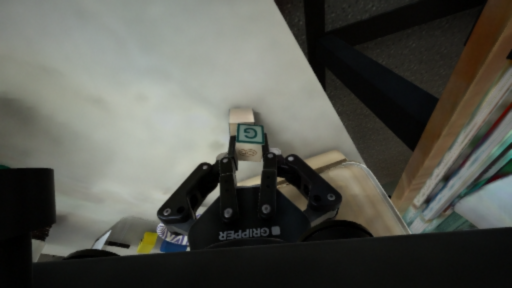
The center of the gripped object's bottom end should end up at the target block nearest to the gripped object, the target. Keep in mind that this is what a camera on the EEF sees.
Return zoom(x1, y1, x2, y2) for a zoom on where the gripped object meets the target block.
zoom(190, 90, 290, 190)
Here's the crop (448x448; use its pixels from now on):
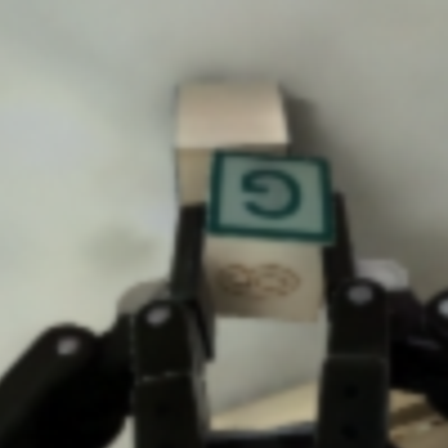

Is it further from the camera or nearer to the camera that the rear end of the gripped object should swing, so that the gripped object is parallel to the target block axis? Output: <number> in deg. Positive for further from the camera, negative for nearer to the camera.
-3

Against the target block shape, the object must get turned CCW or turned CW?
CCW

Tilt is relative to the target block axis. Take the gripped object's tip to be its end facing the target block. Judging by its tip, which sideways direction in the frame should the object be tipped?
Left

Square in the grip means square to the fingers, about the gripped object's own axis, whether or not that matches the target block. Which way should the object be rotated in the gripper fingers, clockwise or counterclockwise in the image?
Counterclockwise

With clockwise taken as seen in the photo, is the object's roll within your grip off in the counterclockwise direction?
No

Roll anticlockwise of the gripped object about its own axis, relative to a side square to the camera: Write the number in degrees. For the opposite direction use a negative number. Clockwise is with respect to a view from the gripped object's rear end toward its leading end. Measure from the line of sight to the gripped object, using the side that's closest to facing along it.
-5
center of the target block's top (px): (232, 190)
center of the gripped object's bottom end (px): (265, 195)
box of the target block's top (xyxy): [171, 143, 291, 234]
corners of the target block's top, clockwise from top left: (171, 146), (291, 143), (287, 230), (178, 234)
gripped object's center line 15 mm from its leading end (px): (265, 236)
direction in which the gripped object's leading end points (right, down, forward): [-0.02, -0.72, 0.69]
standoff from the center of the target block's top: 3.0 mm
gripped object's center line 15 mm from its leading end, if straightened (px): (269, 234)
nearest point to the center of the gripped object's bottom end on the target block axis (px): (233, 198)
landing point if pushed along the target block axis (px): (264, 188)
